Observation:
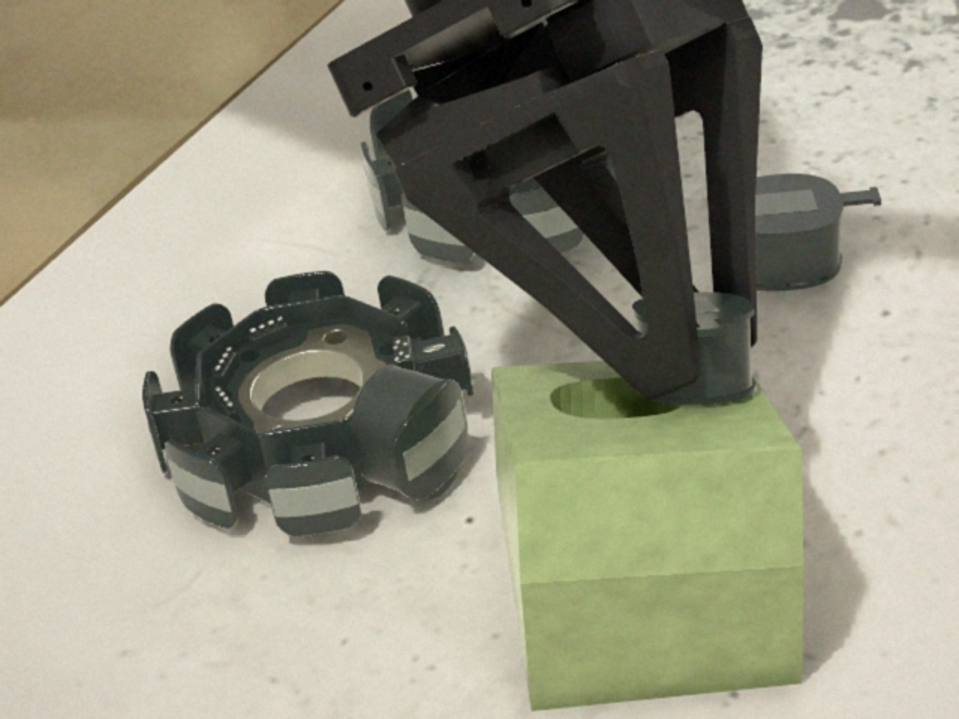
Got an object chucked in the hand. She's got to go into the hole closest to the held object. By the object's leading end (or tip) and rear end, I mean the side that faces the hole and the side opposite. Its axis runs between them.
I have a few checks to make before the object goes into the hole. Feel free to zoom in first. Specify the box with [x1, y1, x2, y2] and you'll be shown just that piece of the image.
[489, 150, 959, 620]
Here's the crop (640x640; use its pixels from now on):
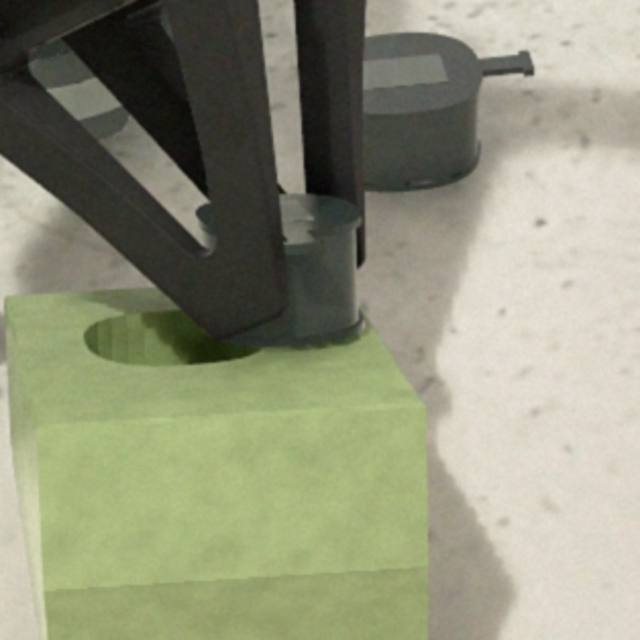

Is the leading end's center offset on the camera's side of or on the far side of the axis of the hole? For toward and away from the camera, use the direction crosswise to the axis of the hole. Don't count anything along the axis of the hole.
far side

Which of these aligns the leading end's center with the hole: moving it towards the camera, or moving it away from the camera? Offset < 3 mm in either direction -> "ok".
towards

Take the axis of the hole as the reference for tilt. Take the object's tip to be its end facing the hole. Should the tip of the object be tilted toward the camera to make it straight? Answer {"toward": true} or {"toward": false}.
{"toward": false}

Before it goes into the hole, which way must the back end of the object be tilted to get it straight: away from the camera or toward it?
The back end must be tilted 2° toward the camera.

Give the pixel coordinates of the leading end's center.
(281,324)

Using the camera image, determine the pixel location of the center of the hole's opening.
(175,337)

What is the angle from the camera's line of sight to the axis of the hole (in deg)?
75

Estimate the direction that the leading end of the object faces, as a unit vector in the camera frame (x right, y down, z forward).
[0.05, 0.97, 0.22]

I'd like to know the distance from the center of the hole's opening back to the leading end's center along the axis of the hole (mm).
0.4

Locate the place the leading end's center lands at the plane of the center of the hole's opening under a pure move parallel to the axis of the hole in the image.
(281,326)
